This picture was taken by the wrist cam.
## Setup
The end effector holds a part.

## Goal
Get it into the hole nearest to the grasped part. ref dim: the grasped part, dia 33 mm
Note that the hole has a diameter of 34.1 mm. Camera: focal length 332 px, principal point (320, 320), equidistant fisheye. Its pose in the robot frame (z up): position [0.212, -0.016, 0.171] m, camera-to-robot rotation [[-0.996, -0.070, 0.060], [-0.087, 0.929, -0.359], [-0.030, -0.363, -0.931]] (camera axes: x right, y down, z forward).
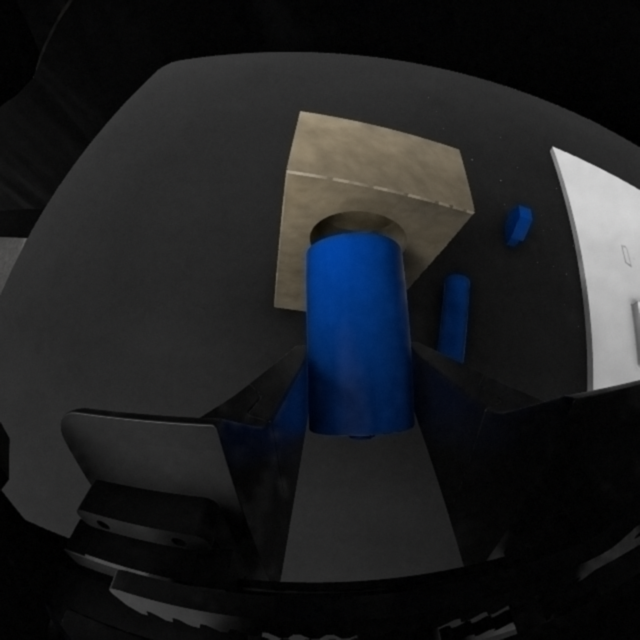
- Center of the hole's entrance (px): (358, 242)
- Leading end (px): (353, 253)
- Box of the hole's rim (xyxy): [309, 211, 407, 267]
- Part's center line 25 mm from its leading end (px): (357, 325)
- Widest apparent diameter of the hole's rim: 98 px
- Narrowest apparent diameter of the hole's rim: 56 px
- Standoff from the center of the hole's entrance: 4.4 mm
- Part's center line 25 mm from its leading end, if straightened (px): (350, 321)
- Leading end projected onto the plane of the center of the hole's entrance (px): (354, 243)

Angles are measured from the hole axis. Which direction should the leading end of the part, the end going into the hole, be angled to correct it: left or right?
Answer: right

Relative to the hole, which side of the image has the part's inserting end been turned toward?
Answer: Left

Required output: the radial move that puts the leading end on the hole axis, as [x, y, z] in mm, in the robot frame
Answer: [-1.5, 0.0, 0.5]

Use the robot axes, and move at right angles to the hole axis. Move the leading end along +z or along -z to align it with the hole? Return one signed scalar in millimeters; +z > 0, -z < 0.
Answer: 0.5

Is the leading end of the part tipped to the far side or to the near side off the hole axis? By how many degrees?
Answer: 9 degrees to the near side

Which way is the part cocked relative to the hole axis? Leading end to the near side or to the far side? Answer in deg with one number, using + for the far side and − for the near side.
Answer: -9

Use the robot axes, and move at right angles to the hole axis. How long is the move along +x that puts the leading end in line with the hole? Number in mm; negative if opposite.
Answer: -1.5
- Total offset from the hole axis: 1.6 mm
